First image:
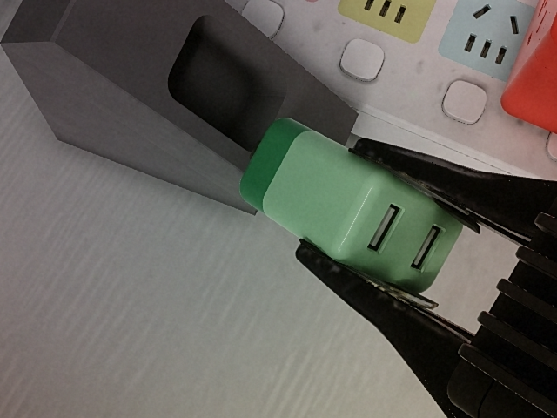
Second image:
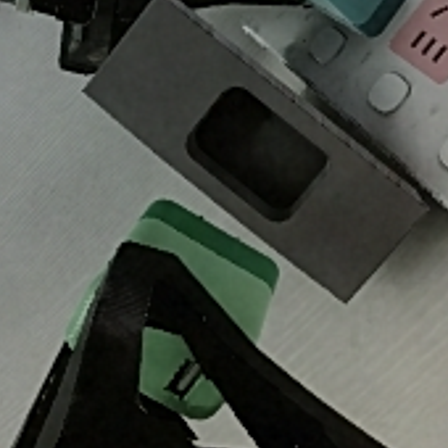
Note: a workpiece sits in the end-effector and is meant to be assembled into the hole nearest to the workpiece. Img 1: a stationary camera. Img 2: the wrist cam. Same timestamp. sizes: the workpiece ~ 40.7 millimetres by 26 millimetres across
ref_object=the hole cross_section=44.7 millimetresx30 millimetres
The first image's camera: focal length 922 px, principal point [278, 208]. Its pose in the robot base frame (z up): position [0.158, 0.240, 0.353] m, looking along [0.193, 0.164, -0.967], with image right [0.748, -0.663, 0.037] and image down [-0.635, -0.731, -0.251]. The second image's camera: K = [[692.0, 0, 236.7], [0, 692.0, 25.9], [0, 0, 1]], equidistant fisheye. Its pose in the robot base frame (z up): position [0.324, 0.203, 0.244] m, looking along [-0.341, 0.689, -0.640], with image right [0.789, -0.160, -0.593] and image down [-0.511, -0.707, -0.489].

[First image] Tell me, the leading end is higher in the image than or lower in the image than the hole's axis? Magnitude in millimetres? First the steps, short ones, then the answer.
Leading end at [269, 156], hole at [230, 85]
Gap along the axis ≈ 27.8 mm
Pushed straight in, it lands at [213, 150]
Its miss has a component of 66.1 px toward the bottom of the picture
Scale that way ≈ 3.11 px/mm
Offset = 66.1 / 3.11 = 21.3 mm
=> 21.3 mm lower

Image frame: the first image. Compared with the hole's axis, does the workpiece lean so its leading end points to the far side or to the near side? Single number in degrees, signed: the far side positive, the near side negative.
3

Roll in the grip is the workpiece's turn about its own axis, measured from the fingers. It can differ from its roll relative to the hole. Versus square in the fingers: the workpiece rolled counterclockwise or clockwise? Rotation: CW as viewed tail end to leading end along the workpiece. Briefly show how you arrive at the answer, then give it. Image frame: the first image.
Across its leading end, its midline runs from [264, 166] to [274, 147]
Square in the fingers, that would run from [263, 166] to [274, 147]
So it's rolled about 2° counterclockwise
=> Counterclockwise

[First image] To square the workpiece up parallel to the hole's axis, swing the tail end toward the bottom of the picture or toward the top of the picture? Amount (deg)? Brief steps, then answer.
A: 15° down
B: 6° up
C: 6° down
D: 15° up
Leading end at [269, 156]
50 mm back along its center line: [377, 221]
If it were straight, that would be at [393, 171]
The difference has a component of 50.6 px toward the bottom of the picture
At about 3.84 px/mm, that's 50.6 / 3.84 = 13.2 mm
Its tail end leans asin(13.2 / 50) = 15° that way, so its leading end points toward the top of the picture
=> D

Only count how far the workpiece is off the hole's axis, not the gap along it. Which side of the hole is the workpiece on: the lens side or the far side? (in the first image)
the lens side

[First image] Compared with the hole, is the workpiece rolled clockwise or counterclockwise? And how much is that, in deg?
8° counterclockwise

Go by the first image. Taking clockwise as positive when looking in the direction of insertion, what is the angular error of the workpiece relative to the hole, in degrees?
-8°
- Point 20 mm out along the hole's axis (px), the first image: [270, 86]
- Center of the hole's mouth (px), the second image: [257, 155]
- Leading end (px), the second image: [216, 232]
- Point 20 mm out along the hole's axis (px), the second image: [251, 165]
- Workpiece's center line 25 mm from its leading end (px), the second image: [193, 276]
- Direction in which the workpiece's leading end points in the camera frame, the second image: [0.22, -0.21, 0.95]
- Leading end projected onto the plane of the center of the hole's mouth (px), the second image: [227, 211]

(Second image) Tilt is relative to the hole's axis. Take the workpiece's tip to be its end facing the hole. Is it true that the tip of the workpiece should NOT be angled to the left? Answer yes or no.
no

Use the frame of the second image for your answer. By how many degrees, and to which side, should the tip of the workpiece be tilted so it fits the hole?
6° to the left

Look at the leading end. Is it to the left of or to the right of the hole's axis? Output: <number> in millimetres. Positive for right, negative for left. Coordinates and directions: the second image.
-9.8

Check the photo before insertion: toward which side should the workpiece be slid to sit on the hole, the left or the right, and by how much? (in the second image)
The right, 9.8 mm
